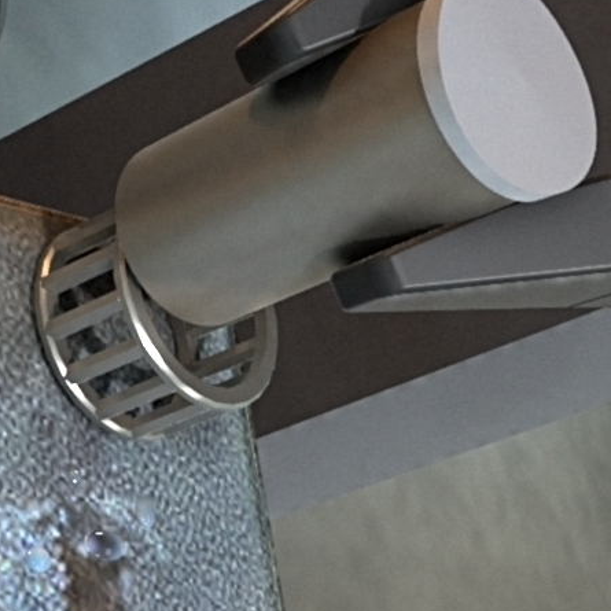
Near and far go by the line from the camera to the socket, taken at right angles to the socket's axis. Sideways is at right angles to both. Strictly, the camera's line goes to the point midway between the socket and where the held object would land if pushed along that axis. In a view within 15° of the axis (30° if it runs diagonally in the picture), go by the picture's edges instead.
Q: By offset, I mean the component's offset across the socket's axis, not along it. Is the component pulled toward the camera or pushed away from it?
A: pulled

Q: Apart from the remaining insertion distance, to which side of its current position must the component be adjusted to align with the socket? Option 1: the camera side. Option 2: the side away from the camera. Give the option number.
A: 2

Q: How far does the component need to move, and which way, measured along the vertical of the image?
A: 6.5 mm toward the bottom

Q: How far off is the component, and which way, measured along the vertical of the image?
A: 6.5 mm toward the top

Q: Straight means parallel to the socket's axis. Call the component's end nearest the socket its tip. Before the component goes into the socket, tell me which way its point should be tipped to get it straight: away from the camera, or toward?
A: Toward
